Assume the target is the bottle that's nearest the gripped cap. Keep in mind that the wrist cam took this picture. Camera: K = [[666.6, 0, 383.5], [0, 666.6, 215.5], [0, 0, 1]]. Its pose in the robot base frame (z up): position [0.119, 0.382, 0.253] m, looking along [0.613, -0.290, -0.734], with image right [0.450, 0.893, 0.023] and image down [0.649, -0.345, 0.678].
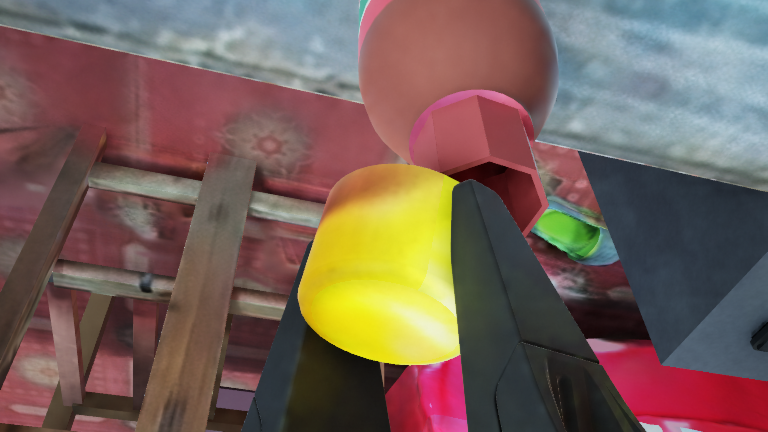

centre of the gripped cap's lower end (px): [408, 215]
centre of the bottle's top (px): [484, 207]
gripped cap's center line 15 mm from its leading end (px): [396, 273]
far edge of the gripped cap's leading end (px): [420, 262]
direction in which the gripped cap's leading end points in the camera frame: [0.18, -0.76, 0.63]
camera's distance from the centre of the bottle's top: 14.9 cm
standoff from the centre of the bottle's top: 7.5 mm
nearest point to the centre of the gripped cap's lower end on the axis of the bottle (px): [488, 230]
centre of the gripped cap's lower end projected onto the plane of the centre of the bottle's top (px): [406, 191]

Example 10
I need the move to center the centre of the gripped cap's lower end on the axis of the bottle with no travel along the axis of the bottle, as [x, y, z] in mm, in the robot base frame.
[12.2, 13.1, 0.0]

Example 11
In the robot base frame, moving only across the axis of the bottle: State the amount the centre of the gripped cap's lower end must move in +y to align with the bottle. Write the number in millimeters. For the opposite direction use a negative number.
+13.1

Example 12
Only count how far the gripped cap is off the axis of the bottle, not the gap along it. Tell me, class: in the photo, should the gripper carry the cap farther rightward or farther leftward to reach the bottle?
It should carry it farther rightward.

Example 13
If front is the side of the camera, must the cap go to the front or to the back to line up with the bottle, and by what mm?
To the back, 7.8 mm.

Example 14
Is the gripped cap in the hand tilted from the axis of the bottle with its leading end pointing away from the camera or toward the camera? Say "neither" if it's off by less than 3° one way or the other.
toward

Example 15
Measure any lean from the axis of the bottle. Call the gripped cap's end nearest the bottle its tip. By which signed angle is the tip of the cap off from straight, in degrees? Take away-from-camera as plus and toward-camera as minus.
-5.6°

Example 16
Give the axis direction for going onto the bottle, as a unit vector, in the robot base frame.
[0.00, 0.00, -1.00]

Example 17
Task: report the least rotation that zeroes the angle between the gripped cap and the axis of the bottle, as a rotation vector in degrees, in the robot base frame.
[-14, -1, 0]

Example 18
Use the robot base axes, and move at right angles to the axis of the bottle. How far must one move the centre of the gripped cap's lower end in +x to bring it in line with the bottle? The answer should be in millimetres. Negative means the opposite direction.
+12.2

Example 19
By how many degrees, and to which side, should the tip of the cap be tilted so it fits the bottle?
13.1° to the left

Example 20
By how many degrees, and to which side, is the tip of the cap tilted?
13.1° to the right
